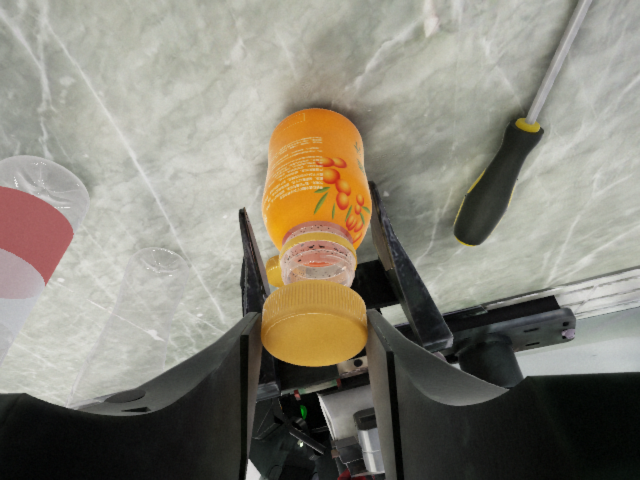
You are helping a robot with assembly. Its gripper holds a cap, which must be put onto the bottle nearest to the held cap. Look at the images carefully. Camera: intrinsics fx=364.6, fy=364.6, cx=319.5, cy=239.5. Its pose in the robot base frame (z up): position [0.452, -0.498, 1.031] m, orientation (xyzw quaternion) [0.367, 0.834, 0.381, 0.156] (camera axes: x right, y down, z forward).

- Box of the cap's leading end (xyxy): [262, 279, 365, 340]
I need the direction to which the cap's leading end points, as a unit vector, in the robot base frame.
[0.06, 0.07, -1.00]
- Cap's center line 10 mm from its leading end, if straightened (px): (314, 336)
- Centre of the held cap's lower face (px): (314, 312)
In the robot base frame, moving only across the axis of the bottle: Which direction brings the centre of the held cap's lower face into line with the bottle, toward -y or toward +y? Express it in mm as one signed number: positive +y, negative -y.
17.0
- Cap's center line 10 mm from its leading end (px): (314, 335)
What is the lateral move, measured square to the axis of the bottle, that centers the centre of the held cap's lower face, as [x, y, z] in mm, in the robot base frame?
[15.4, 17.0, 0.0]
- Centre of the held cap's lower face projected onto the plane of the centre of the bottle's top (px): (313, 252)
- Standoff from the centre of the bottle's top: 30.7 mm
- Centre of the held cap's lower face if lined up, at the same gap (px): (319, 339)
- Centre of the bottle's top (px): (318, 281)
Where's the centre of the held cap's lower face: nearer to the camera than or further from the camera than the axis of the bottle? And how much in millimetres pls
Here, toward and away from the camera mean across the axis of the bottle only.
22.9 mm nearer
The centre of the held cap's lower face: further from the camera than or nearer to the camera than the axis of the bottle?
Nearer
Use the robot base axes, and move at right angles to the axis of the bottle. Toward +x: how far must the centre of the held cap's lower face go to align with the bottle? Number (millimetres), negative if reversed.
15.4
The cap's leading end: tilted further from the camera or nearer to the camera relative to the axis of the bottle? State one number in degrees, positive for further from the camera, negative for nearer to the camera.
5.0
